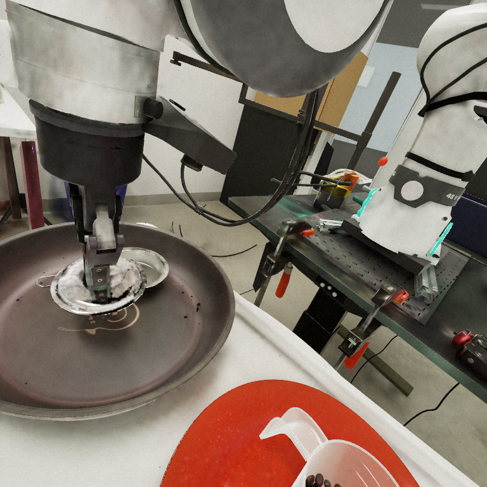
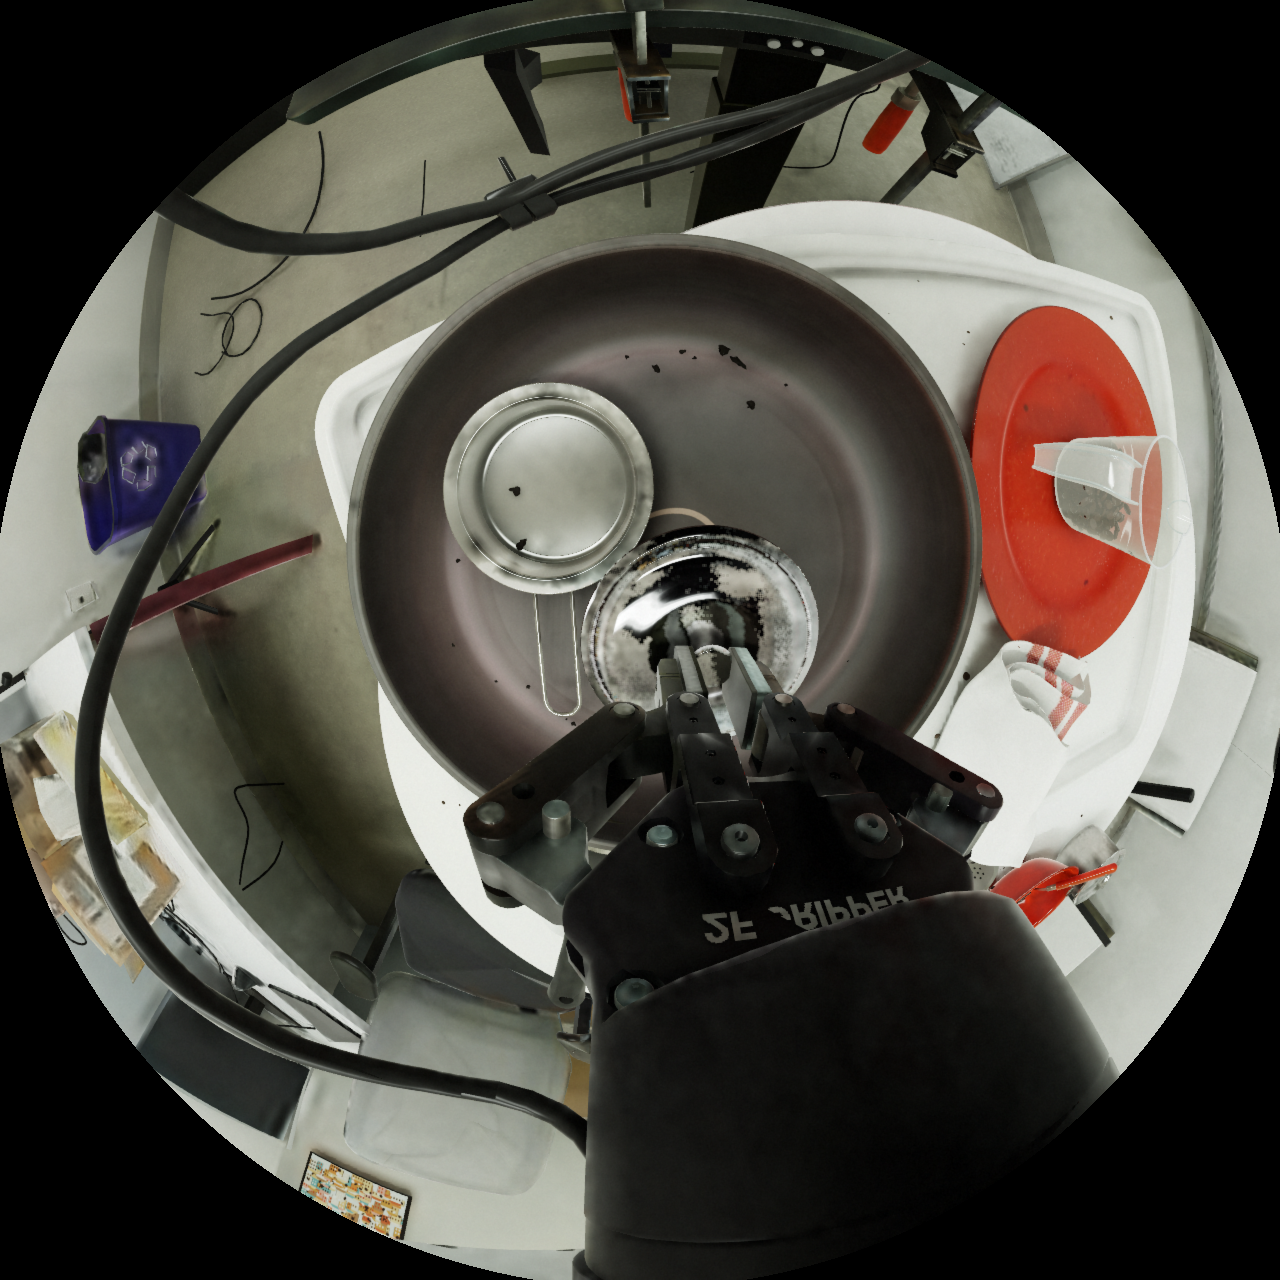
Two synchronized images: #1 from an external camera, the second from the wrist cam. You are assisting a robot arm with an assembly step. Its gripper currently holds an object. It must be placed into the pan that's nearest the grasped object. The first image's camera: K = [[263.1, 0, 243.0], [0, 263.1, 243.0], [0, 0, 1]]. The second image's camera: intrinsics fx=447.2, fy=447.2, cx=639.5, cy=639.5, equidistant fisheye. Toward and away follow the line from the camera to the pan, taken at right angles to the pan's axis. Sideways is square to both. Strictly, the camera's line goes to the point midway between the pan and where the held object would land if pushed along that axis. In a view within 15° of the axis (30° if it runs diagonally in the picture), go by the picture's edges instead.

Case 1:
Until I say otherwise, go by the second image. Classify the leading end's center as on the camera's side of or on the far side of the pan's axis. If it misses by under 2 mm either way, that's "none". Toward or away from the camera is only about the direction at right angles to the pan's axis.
Far side

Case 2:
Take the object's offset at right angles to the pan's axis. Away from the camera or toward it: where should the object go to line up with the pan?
Toward it

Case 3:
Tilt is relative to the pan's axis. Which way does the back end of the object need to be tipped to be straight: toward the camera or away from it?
The back end needs to be tipped toward the camera.

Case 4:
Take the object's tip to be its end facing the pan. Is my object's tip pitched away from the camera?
No.

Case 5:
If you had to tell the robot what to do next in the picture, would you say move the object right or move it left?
I'd say move it left.

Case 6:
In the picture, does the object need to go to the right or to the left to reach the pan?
It needs to go to the left.

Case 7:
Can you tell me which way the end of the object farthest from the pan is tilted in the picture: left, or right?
Right

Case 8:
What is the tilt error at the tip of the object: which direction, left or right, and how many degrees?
Left, 1.6°

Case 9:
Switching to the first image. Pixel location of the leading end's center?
[102, 281]

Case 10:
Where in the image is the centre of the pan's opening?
[115, 282]

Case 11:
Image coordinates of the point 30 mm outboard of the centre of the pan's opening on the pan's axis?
[116, 263]

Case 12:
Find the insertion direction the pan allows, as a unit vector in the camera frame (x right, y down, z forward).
[-0.28, 0.83, 0.48]

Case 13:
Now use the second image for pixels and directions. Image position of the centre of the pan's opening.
[675, 595]

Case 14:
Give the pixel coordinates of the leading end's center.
[703, 645]

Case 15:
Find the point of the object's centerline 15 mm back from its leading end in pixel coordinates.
[710, 664]

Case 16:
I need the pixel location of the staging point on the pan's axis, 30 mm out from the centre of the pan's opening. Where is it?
[680, 619]

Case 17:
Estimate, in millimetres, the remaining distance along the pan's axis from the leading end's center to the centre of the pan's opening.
13.7 mm

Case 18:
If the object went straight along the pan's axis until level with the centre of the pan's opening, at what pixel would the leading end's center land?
[700, 633]

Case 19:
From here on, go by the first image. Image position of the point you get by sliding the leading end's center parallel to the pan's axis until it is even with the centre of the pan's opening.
[102, 290]

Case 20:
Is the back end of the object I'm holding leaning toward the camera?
Yes.

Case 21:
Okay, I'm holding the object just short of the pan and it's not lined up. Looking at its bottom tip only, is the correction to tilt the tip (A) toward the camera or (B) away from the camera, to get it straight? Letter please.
A
